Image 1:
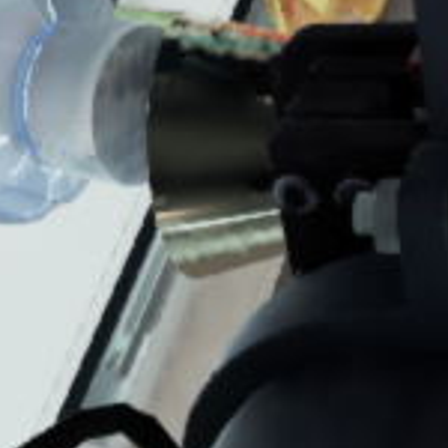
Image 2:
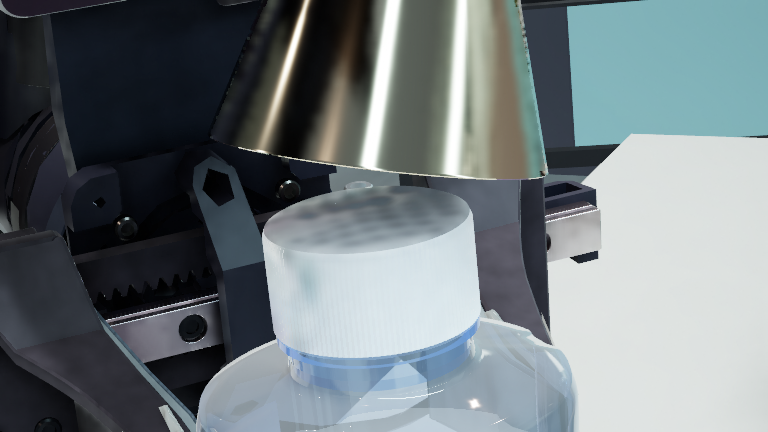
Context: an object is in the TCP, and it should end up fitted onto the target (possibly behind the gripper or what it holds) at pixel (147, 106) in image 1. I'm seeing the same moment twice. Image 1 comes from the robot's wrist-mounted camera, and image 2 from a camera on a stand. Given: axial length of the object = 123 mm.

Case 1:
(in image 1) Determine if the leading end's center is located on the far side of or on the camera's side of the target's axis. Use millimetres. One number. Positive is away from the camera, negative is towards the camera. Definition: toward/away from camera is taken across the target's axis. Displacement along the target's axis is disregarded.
3.1
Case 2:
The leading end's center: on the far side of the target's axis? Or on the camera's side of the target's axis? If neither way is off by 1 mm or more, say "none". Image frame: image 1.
far side
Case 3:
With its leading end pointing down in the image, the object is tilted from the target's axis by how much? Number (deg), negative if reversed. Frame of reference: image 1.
11
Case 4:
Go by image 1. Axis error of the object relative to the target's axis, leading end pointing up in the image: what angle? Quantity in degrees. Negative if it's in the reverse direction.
-11
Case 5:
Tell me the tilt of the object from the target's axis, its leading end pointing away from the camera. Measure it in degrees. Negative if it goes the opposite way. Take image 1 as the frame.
-12
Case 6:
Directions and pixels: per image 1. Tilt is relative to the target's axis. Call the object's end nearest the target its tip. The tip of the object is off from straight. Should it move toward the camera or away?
away
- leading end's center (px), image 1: (198, 145)
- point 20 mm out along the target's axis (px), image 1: (232, 121)
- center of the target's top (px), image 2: (366, 214)
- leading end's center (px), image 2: (377, 153)
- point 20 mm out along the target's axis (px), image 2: (354, 92)
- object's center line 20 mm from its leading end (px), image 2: (392, 22)
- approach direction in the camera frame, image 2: [0.09, 0.95, 0.31]
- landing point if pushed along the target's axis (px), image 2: (384, 224)
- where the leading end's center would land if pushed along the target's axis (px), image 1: (150, 136)
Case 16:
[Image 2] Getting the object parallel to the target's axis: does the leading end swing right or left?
right
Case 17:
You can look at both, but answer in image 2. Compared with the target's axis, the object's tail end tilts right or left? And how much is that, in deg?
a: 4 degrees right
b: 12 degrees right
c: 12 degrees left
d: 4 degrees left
b
